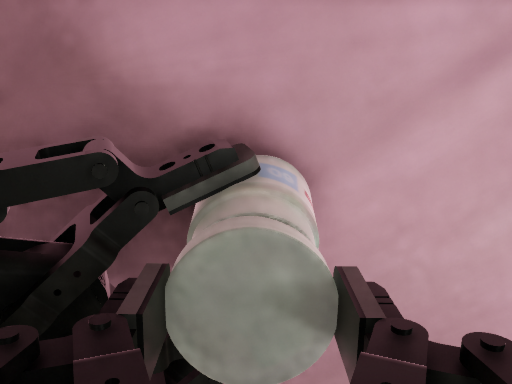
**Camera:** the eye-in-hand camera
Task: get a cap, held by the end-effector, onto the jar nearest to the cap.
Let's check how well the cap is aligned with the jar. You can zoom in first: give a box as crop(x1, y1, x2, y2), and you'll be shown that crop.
crop(110, 94, 400, 384)
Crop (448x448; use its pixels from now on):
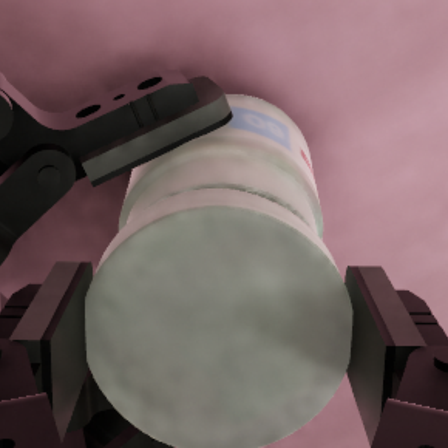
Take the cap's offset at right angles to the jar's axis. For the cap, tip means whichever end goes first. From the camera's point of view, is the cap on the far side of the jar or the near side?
The far side
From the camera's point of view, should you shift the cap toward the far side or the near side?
The near side
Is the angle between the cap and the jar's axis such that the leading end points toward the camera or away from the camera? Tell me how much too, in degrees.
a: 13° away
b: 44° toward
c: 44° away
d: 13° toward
a
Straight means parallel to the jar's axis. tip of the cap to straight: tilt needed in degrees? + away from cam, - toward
-13°
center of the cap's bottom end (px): (217, 307)
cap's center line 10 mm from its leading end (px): (216, 329)
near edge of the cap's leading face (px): (221, 186)
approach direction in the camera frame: [0.01, -0.46, 0.89]
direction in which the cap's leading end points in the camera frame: [0.01, -0.24, 0.97]
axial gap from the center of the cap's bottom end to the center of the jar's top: 8.3 mm
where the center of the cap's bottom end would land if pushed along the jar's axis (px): (218, 283)
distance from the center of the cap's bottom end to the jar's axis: 3.6 mm
